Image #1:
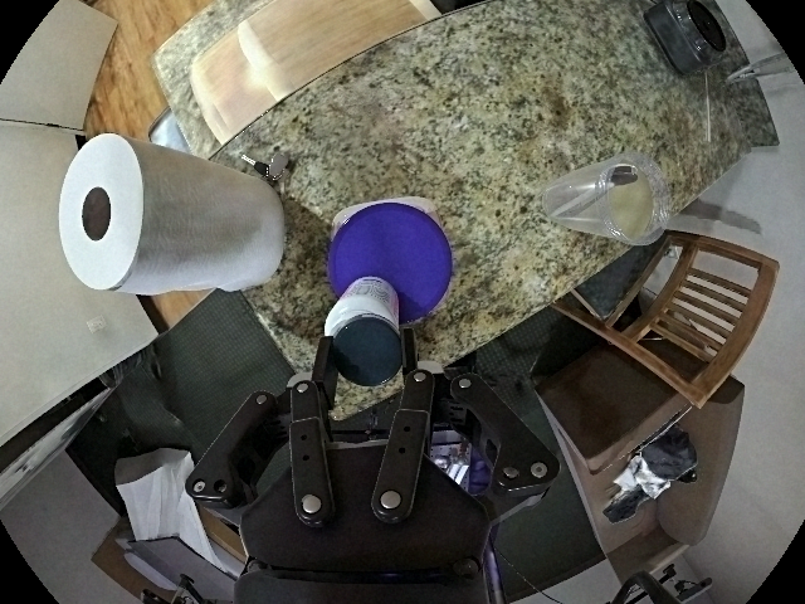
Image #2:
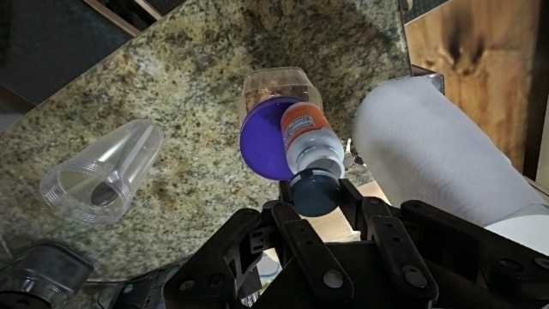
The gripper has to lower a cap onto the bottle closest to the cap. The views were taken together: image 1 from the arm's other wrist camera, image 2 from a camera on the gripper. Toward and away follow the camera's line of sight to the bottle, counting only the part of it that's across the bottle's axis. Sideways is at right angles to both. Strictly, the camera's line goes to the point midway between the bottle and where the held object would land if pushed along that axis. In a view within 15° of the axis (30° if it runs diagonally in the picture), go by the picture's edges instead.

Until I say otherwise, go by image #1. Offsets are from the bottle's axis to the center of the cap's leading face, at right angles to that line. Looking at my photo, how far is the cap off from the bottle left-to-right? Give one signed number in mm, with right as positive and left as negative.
+7 mm

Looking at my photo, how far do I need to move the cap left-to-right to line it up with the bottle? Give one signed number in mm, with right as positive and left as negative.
-7 mm

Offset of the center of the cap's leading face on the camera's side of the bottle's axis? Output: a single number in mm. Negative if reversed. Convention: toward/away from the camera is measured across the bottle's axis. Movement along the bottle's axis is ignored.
7

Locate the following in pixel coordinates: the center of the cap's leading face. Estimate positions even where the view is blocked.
[369, 346]

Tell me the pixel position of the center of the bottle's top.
[356, 346]

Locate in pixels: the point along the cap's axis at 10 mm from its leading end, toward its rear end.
[367, 352]

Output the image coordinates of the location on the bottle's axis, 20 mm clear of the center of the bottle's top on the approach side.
[351, 360]

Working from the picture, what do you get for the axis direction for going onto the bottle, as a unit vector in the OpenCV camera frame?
[-0.01, -0.25, 0.97]

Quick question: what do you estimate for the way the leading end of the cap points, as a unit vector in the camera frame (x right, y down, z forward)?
[-0.02, -0.20, 0.98]

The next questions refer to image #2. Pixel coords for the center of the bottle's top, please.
[322, 174]

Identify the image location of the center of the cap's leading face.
[312, 187]

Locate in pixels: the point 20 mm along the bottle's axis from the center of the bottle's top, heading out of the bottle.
[328, 191]

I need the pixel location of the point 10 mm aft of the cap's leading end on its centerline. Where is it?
[314, 196]

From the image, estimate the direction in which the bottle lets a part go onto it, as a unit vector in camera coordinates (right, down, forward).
[-0.05, -0.53, 0.85]

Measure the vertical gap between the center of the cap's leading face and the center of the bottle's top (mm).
10 mm

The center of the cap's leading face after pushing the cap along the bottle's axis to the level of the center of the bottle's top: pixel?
[310, 178]

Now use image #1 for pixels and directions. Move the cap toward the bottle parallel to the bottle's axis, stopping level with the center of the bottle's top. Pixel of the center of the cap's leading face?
[370, 339]

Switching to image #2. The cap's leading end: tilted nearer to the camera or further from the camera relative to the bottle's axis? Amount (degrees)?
Nearer, 2.2°
